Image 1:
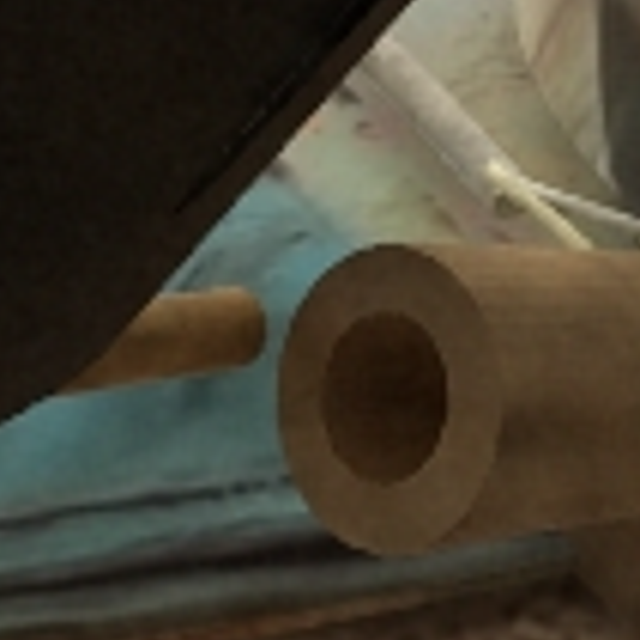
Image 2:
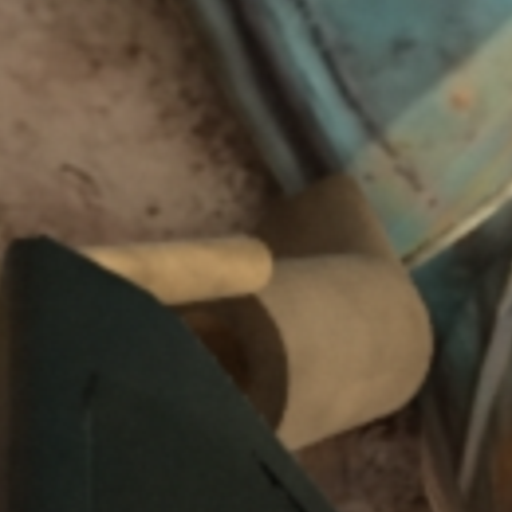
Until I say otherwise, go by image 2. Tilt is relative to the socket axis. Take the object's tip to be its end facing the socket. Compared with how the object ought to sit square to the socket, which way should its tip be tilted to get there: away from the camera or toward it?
Away from the camera

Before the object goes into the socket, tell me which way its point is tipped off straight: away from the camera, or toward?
Toward

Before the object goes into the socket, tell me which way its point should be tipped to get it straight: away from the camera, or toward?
Away

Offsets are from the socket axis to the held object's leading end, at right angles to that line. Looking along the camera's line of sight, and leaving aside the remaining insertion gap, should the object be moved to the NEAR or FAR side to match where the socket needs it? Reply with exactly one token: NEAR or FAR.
FAR

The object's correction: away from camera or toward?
Away from the camera.

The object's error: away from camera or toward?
Toward the camera.

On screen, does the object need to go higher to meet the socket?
No

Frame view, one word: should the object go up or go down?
down
